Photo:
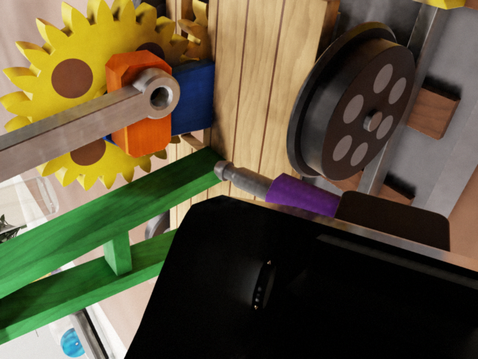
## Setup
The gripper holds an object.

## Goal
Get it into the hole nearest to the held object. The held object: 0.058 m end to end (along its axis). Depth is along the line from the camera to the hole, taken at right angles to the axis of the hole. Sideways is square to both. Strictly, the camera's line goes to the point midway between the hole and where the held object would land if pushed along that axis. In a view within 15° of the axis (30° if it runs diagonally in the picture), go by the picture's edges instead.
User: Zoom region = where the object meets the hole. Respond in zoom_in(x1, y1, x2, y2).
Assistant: zoom_in(120, 60, 330, 270)
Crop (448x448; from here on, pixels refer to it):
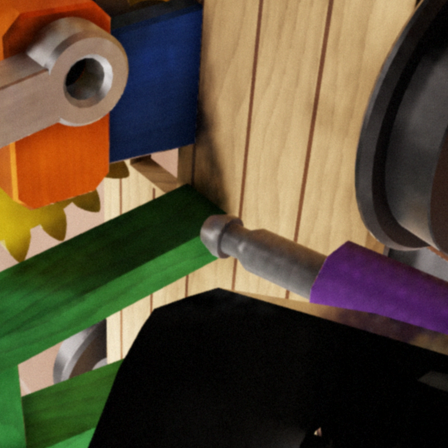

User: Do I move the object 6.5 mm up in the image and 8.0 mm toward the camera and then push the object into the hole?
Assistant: No. Swing the object's rear end 11° down in the image and 6° toward the camera, pivoting on its leading end. Then make that move, and slide it straight in.

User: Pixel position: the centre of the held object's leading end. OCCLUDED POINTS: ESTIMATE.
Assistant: (209, 228)

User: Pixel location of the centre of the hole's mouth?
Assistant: (88, 81)

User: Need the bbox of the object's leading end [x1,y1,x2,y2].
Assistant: [196, 210, 221, 246]

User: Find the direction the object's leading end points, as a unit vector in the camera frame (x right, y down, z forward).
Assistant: [-0.80, -0.36, 0.47]

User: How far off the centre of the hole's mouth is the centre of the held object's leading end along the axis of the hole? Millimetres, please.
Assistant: 28.2 mm

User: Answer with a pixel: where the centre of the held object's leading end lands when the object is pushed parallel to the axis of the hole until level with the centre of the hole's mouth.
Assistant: (95, 141)
